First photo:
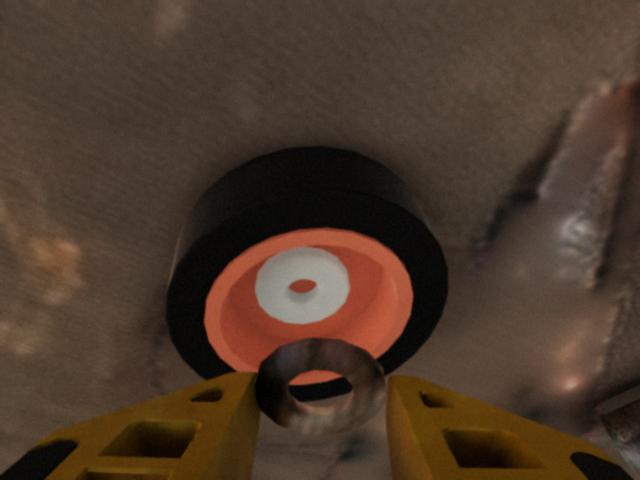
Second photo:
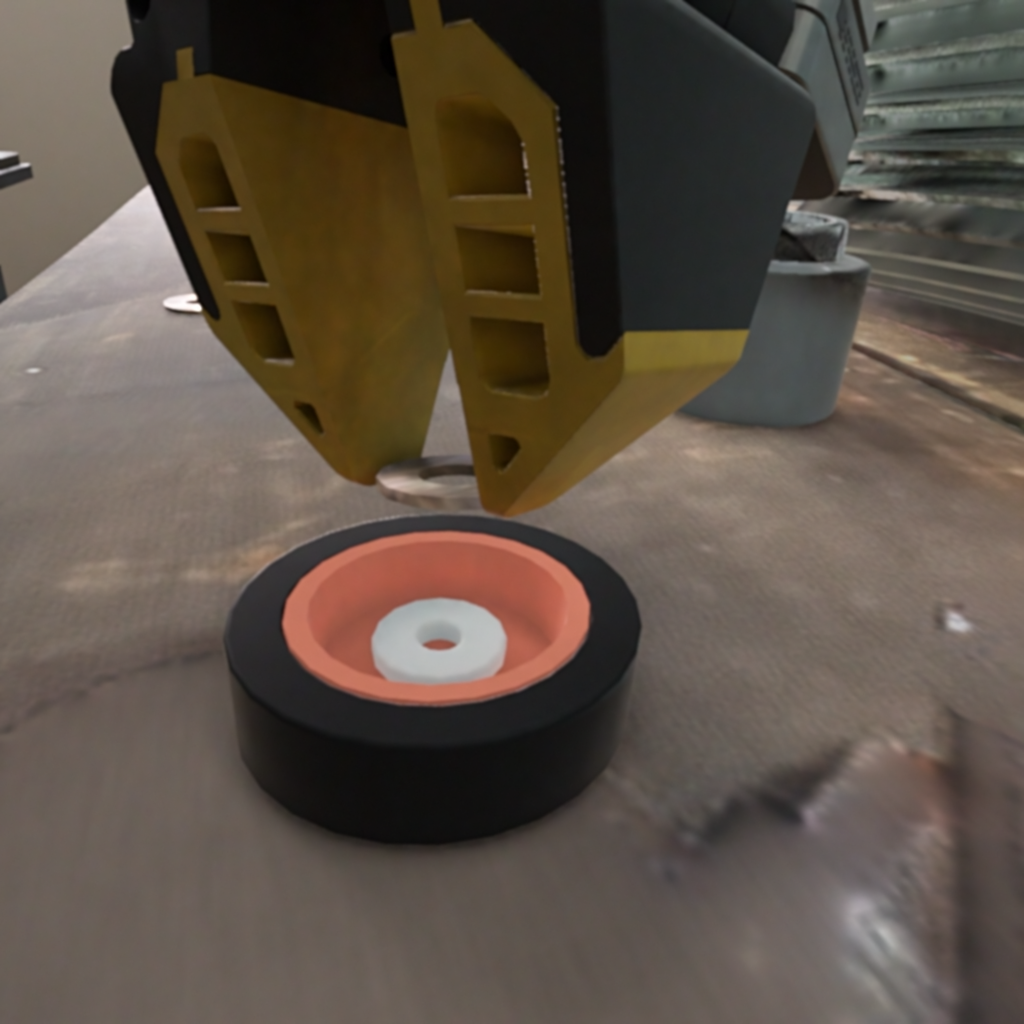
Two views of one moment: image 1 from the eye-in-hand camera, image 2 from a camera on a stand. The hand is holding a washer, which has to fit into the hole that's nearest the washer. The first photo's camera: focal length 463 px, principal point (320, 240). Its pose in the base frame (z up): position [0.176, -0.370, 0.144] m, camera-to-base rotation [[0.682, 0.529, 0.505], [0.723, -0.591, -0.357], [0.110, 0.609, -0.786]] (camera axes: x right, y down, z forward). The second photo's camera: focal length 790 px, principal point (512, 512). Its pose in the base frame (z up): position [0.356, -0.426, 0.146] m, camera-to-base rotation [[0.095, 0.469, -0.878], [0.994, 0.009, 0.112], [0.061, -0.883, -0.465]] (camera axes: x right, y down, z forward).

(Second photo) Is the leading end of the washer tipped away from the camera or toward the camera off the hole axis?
Toward

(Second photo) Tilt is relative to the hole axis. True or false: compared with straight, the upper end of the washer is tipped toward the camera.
False

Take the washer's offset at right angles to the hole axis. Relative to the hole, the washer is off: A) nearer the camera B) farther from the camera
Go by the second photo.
B
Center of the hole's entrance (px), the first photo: (309, 318)
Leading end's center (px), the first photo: (320, 385)
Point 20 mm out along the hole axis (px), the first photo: (318, 389)
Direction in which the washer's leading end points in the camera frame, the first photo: [0.02, -0.53, 0.85]
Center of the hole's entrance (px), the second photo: (440, 602)
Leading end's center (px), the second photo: (458, 486)
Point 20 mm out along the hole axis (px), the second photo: (442, 500)
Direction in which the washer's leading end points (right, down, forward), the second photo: [-0.02, 0.95, 0.31]
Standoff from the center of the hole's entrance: 21.4 mm
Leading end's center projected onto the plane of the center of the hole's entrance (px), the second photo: (454, 594)
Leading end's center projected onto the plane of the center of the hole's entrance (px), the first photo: (310, 308)

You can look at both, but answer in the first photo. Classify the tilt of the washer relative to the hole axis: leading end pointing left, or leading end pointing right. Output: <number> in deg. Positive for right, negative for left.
7

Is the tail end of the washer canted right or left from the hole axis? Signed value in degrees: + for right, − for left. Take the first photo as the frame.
-7
